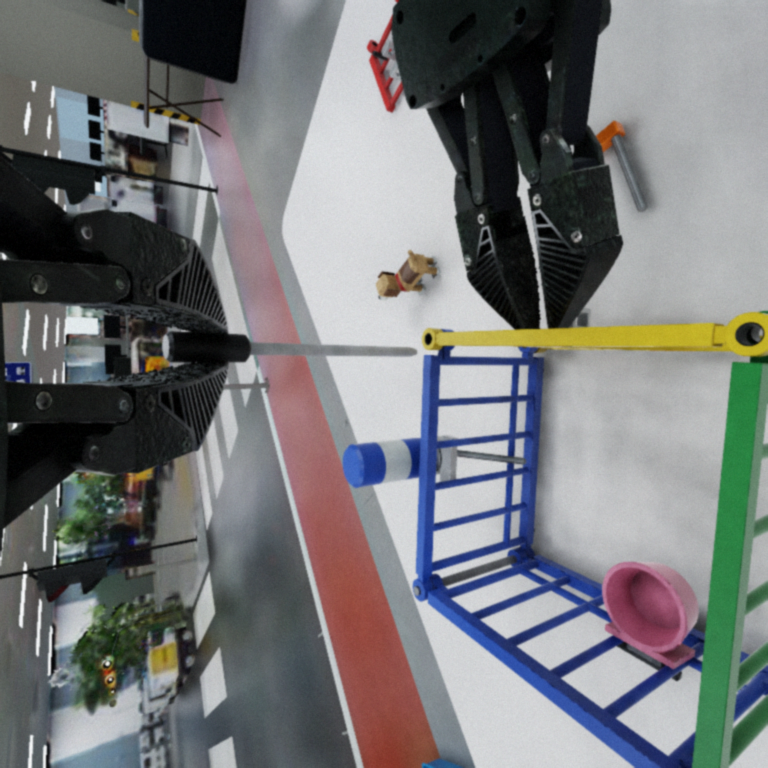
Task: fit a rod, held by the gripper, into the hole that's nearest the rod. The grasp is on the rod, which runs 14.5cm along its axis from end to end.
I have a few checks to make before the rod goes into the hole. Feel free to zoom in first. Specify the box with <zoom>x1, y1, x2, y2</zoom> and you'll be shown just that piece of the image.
<zoom>360, 300, 460, 400</zoom>
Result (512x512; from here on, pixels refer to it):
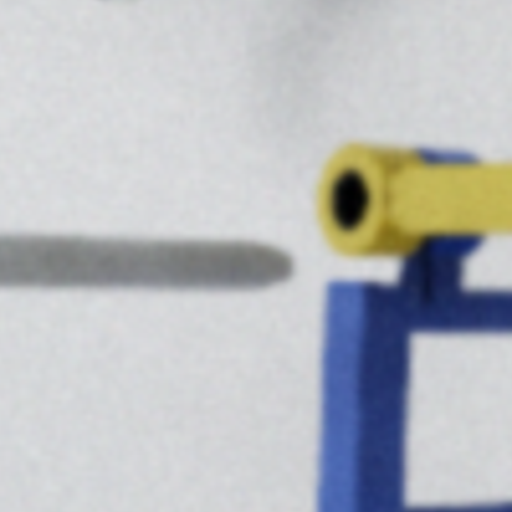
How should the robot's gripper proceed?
Tilt the rod's rear end 9° to the far side, pivoting on its leading end. Move the rod 8 mm toward the top of the picture and 1 mm to the near side. Then push it straight in.
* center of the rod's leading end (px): [284, 266]
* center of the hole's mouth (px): [349, 199]
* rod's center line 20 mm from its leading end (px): [161, 264]
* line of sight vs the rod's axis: 45°
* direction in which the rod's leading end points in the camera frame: [0.76, -0.03, 0.65]
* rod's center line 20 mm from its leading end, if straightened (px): [146, 263]
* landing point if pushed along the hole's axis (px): [339, 268]
